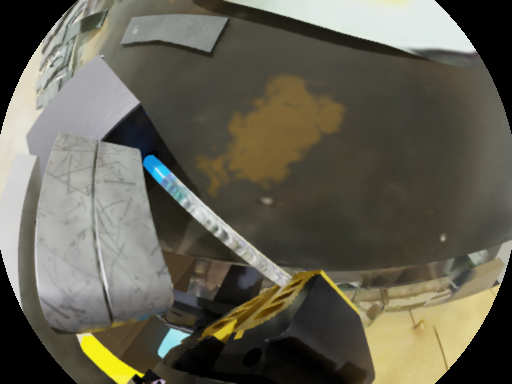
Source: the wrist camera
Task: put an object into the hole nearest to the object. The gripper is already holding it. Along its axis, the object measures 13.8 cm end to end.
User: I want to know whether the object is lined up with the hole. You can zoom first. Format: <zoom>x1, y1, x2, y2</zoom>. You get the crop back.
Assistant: <zoom>90, 130, 190, 230</zoom>
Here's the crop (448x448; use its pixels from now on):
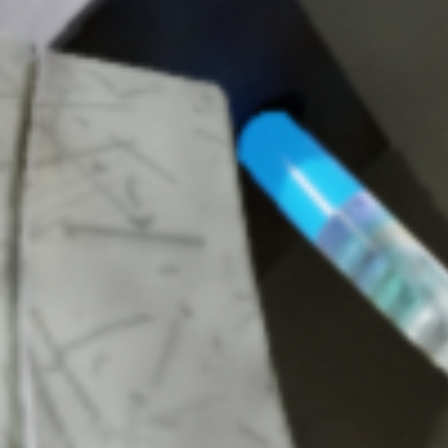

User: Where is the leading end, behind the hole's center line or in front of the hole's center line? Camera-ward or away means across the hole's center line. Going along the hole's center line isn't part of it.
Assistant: in front

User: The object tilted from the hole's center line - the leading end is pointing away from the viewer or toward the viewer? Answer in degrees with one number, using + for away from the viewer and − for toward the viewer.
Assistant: -3

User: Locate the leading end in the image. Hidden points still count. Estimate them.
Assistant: [255, 128]

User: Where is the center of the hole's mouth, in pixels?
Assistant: [266, 131]

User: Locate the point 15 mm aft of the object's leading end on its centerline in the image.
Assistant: [341, 218]

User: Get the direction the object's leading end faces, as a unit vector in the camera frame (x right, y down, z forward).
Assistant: [-0.72, -0.68, -0.15]

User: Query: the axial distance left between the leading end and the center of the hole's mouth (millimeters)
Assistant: 2.2

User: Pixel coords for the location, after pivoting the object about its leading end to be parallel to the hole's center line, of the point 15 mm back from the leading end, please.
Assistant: [335, 220]

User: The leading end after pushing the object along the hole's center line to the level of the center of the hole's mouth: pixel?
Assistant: [245, 115]
